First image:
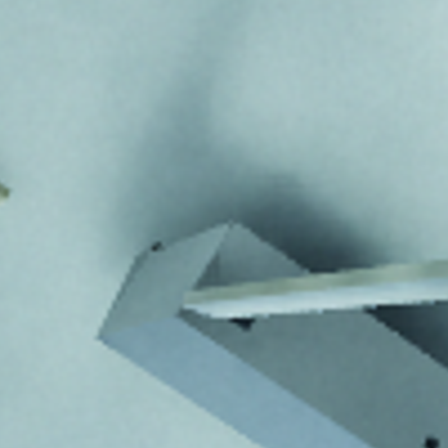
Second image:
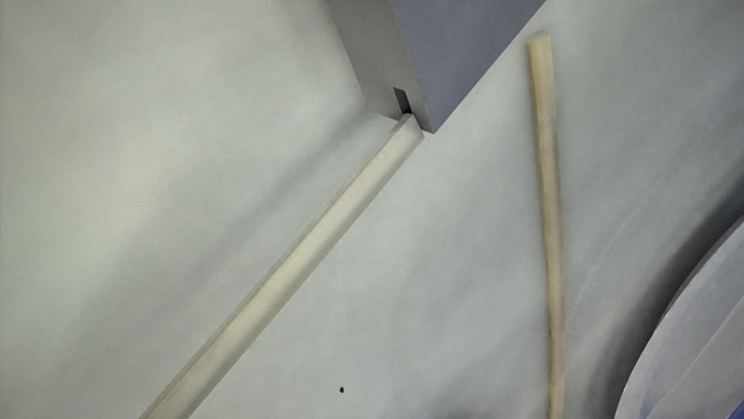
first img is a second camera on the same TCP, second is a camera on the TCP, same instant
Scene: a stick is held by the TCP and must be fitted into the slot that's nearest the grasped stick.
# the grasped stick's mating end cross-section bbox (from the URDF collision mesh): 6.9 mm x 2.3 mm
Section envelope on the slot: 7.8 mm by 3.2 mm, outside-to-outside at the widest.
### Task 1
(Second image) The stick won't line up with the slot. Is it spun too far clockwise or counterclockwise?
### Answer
It's spun 14° too far counterclockwise.
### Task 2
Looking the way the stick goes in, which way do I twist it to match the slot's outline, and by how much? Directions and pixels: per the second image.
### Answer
Clockwise, 14°
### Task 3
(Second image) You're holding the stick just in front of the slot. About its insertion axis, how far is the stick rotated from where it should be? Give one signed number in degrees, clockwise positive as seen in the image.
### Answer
-14°
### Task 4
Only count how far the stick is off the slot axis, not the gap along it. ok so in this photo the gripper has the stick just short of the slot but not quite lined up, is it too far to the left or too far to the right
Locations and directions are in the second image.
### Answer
too far to the right
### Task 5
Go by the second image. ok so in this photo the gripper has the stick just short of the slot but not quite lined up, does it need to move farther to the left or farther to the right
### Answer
farther to the left
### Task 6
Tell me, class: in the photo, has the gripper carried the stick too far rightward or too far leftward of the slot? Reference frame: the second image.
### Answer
It has carried it too far rightward.
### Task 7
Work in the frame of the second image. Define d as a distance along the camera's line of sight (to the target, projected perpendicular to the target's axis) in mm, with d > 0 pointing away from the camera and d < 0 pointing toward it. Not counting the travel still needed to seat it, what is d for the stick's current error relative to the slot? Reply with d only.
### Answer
2
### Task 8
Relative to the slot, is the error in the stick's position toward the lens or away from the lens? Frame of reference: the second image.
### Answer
Away from the lens
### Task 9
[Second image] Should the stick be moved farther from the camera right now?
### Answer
No
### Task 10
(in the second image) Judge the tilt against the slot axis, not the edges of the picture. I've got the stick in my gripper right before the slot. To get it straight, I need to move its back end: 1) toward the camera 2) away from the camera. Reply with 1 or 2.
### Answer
2
